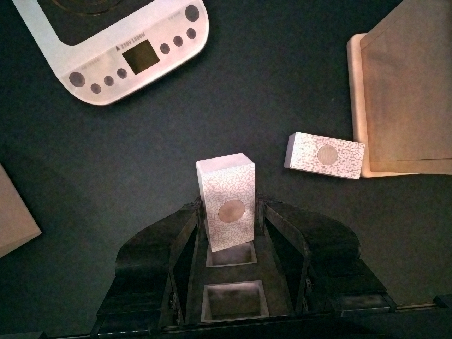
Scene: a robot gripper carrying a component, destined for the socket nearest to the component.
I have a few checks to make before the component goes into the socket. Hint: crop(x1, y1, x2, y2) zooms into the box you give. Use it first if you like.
crop(130, 80, 330, 280)
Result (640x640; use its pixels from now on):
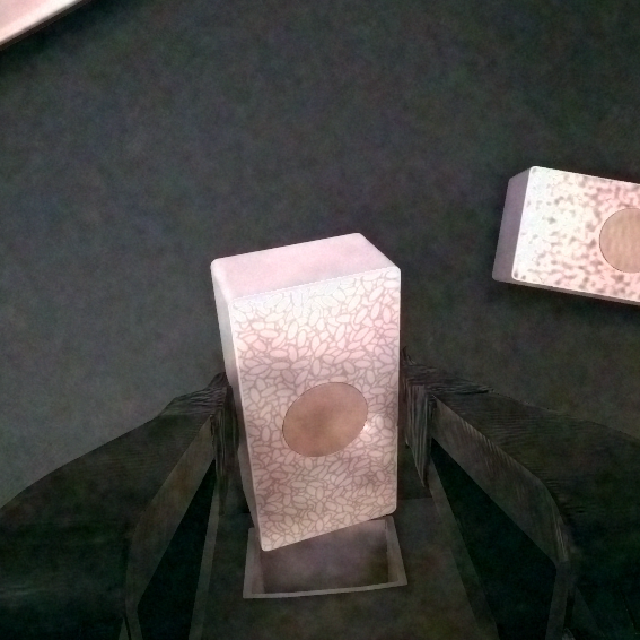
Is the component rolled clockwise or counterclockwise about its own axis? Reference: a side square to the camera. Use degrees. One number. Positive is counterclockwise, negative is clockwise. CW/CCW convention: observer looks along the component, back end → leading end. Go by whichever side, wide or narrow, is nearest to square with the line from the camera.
16
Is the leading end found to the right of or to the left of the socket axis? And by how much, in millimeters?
Right, 0.2 mm
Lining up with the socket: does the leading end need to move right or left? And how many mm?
Left, 0.2 mm
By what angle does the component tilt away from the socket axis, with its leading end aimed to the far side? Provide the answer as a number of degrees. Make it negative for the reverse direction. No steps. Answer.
7
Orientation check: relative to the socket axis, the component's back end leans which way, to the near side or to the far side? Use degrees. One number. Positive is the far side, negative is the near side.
-7
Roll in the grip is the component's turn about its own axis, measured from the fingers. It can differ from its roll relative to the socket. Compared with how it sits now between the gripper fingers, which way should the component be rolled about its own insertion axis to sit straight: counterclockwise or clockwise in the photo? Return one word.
clockwise
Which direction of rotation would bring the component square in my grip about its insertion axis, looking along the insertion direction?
Clockwise
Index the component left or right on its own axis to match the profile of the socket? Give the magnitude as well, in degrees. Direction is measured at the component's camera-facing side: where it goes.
Left, 16°
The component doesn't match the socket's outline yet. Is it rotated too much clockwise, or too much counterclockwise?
It's rotated too much counterclockwise.
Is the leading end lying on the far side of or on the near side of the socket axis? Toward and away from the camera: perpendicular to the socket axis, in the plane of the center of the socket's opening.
Far side
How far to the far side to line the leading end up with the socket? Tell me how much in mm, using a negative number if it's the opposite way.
-1.0
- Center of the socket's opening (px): [322, 555]
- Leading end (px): [318, 502]
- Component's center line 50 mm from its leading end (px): [306, 343]
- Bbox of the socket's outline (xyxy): [251, 519, 399, 596]
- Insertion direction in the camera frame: [0.08, 0.94, 0.34]
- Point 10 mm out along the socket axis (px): [320, 525]
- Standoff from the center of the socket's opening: 16.8 mm
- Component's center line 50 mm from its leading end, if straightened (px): [301, 330]
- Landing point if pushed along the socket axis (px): [323, 552]
